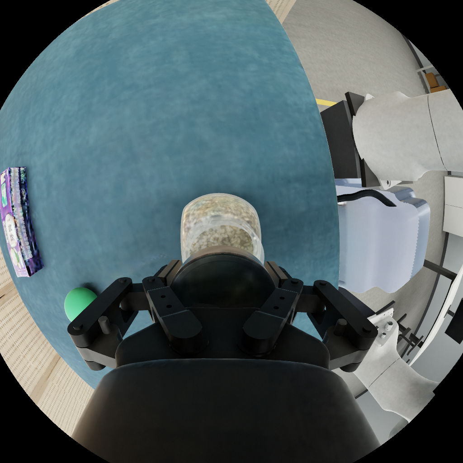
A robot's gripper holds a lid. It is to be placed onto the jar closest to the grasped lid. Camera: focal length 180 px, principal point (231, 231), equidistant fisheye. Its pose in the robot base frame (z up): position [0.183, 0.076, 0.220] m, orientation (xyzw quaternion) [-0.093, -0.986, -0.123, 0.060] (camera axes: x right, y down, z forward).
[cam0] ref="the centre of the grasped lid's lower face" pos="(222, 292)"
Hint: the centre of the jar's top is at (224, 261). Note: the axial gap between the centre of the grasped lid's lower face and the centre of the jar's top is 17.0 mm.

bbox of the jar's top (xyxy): [183, 220, 264, 296]
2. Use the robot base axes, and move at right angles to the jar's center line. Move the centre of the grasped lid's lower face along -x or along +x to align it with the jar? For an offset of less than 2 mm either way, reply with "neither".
-x
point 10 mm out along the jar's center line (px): (226, 267)
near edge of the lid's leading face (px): (212, 245)
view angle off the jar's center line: 24°
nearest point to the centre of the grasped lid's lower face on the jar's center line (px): (227, 272)
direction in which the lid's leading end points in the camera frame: [-0.05, -0.12, 0.99]
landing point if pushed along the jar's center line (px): (220, 280)
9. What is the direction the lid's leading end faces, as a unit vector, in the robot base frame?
[-0.07, 0.13, -0.99]
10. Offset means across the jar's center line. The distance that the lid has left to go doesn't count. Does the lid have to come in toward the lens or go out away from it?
in
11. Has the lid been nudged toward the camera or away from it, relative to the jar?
Away from it
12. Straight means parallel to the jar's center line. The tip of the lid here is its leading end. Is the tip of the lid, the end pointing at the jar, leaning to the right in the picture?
Yes
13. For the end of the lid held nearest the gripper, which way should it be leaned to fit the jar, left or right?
right
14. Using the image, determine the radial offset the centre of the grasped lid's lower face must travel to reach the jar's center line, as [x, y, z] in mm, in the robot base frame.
[-5.9, -14.4, 0.0]
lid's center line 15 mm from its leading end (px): (222, 303)
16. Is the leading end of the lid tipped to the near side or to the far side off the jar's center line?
far side
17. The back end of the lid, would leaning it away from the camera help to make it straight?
Yes
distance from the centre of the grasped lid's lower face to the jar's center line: 16 mm
